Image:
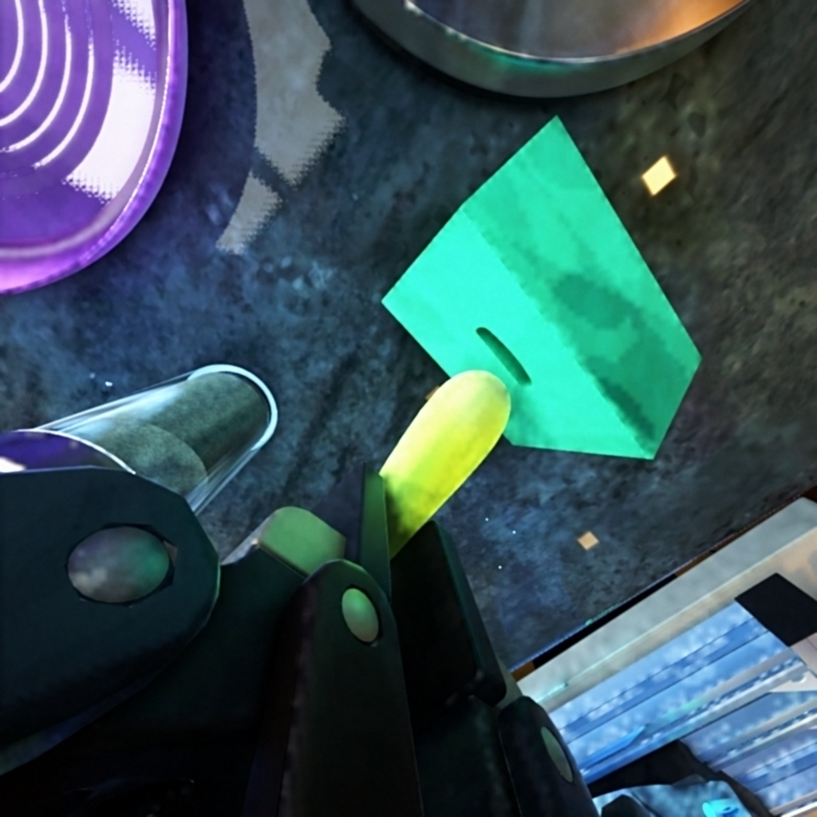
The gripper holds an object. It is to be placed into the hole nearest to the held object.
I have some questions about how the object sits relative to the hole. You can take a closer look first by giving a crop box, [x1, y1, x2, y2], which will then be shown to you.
[320, 270, 600, 550]
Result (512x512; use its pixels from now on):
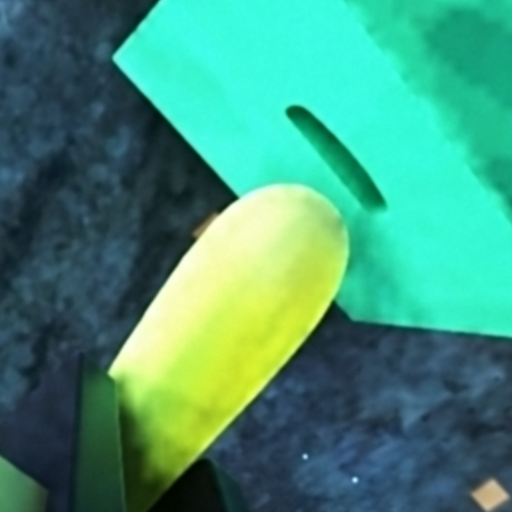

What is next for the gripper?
Tilt the object's back end 9 degrees towards the camera, pivoting on its leading end. Move the object 1.7 mm left. Then push it straight in.

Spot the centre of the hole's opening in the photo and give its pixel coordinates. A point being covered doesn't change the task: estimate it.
(340, 160)

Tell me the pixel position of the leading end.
(323, 201)

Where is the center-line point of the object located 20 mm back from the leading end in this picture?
(244, 309)

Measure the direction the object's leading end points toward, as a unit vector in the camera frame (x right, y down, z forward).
[0.61, -0.78, 0.15]

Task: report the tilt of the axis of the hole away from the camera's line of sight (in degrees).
55

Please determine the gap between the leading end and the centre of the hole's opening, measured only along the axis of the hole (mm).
7.5

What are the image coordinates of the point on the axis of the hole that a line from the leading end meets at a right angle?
(314, 195)

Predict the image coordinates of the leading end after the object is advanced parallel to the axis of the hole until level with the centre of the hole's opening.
(350, 166)

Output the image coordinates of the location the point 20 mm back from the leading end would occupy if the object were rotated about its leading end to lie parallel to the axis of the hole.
(246, 304)
